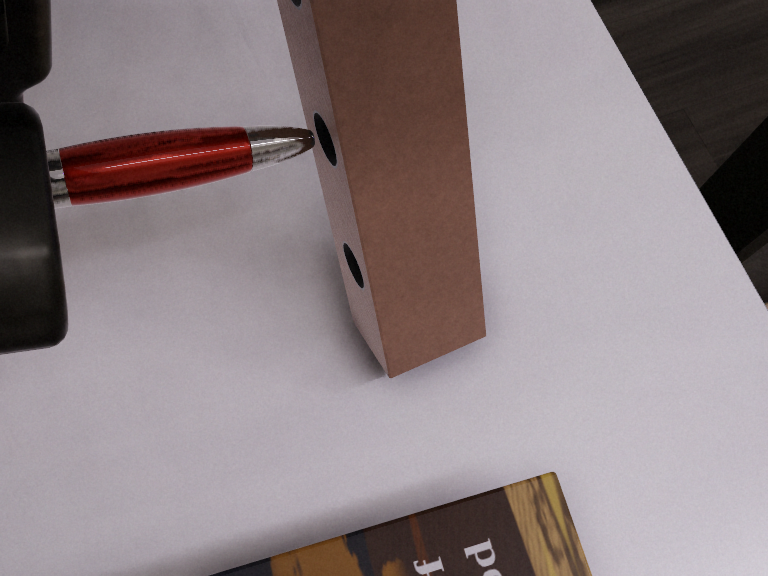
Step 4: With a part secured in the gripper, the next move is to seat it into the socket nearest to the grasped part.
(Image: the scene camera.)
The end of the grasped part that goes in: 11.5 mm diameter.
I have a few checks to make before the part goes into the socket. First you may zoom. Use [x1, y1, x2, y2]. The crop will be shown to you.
[90, 30, 360, 300]
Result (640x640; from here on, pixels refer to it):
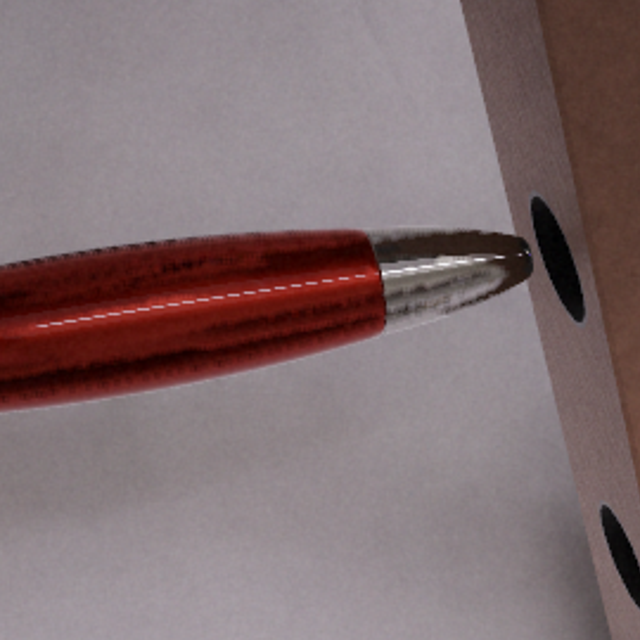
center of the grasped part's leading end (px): (528, 257)
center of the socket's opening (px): (557, 259)
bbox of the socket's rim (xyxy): [531, 196, 584, 322]
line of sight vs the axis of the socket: 77.5°
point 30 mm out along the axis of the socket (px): (262, 368)
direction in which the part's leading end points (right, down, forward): [0.93, -0.21, 0.31]
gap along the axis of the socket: 3 mm
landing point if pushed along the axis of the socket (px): (558, 246)
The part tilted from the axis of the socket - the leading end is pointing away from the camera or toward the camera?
away
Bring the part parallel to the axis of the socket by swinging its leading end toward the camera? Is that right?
yes
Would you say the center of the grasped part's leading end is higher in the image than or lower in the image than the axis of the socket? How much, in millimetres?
higher, 1 mm
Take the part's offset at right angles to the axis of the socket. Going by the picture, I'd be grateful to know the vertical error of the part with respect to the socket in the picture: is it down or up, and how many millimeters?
Up, 1 mm
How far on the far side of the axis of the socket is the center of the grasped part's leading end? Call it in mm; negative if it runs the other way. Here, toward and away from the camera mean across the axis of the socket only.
-2
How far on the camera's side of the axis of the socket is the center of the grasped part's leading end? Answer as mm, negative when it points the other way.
2
